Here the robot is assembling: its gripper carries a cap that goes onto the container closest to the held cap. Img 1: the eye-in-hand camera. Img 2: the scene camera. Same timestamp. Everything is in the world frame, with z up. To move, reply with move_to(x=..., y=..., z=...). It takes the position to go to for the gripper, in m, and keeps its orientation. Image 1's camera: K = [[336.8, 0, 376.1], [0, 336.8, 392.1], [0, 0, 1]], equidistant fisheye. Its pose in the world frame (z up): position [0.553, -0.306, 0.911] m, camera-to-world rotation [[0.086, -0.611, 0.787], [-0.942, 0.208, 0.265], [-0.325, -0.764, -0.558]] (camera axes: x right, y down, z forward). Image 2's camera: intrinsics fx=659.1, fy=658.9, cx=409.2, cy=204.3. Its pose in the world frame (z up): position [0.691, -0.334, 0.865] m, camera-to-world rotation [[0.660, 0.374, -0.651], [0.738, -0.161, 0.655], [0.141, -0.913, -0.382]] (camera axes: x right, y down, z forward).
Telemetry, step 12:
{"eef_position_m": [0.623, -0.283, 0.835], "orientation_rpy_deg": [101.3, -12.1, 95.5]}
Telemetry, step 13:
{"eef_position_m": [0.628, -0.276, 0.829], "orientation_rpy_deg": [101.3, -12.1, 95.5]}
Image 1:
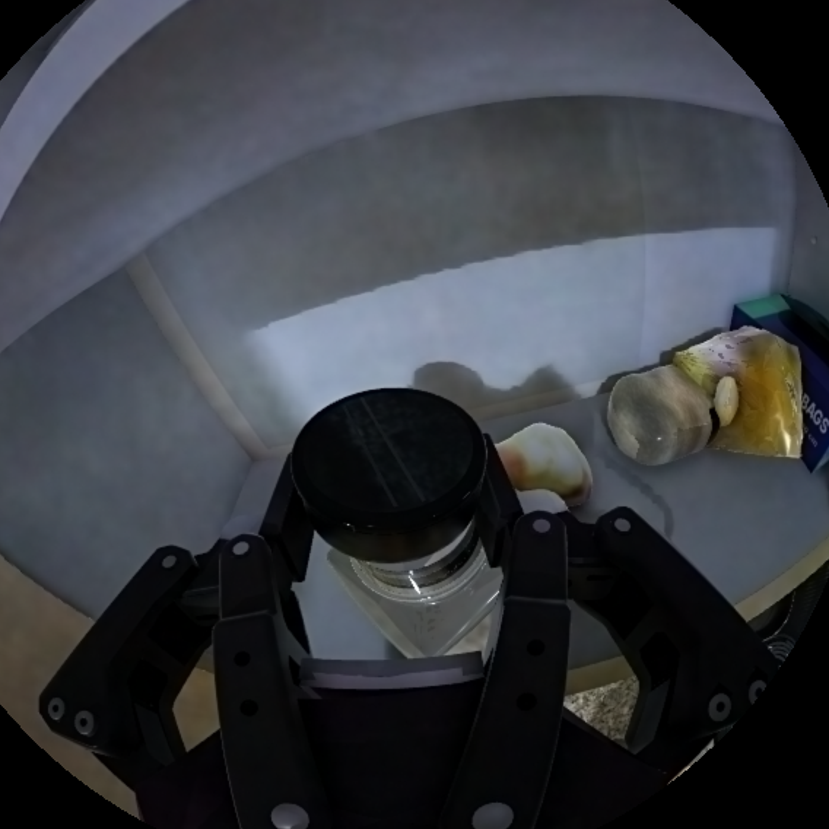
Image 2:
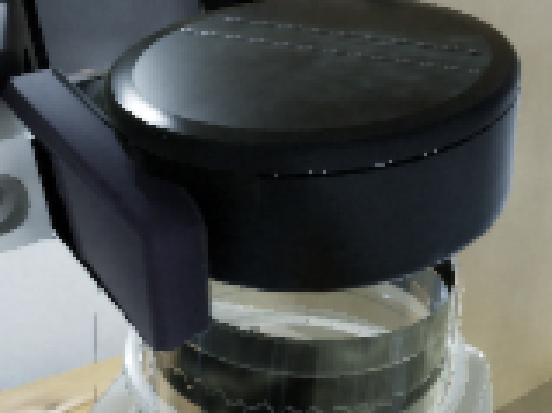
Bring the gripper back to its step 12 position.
move_to(x=0.623, y=-0.283, z=0.835)
